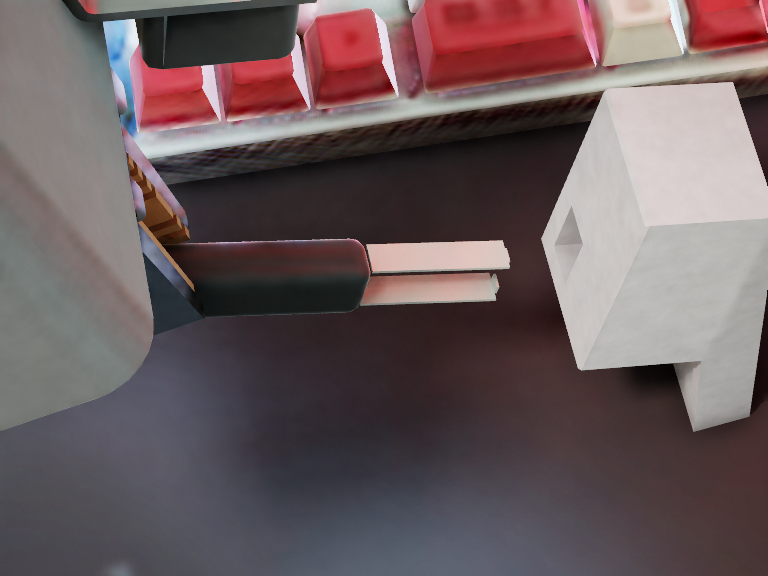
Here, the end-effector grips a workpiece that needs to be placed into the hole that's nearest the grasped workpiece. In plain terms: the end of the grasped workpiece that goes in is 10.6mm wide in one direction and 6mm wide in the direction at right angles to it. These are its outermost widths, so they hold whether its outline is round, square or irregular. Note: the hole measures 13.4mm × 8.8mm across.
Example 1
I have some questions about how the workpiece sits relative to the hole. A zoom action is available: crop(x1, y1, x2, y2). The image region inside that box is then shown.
crop(250, 90, 630, 470)
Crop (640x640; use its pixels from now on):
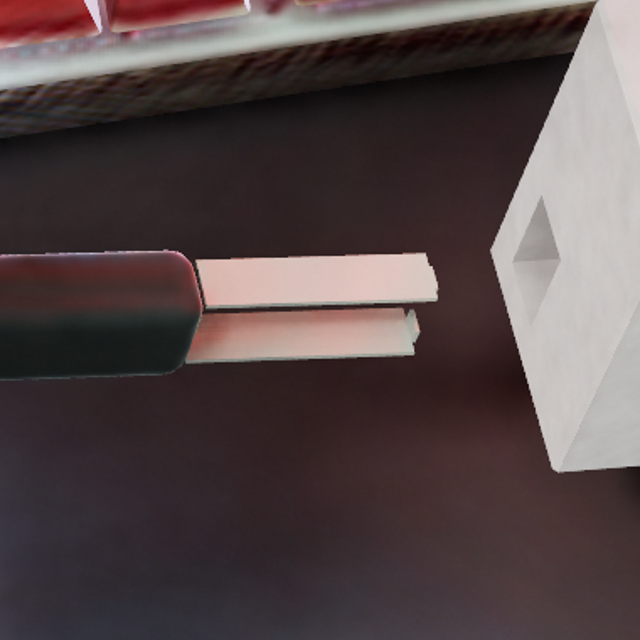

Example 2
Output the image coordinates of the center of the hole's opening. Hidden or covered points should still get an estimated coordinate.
[536, 261]

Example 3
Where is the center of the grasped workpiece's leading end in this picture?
[423, 304]

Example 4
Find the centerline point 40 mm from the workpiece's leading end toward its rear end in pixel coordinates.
[69, 316]

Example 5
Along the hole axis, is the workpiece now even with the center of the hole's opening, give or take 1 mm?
No

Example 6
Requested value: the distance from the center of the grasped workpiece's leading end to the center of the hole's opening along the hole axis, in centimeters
1.54 cm

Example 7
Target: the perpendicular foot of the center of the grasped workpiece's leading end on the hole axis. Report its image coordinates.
[404, 270]

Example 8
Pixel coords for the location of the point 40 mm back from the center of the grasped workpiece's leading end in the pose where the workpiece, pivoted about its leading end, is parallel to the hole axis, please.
[69, 329]

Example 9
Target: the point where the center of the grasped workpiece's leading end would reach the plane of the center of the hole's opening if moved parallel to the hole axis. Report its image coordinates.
[557, 295]

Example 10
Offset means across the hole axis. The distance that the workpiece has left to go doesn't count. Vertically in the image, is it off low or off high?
Low

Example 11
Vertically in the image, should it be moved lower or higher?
Higher

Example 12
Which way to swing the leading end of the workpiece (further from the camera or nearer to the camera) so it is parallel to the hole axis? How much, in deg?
Nearer, 0.9°

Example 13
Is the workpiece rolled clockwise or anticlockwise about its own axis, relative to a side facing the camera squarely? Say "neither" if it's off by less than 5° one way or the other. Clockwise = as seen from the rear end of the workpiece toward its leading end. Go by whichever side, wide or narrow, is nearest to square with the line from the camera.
Anticlockwise

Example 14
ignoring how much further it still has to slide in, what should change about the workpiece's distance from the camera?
make it farther

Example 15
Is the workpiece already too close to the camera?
Yes

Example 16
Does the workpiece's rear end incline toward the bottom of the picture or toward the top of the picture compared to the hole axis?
Up
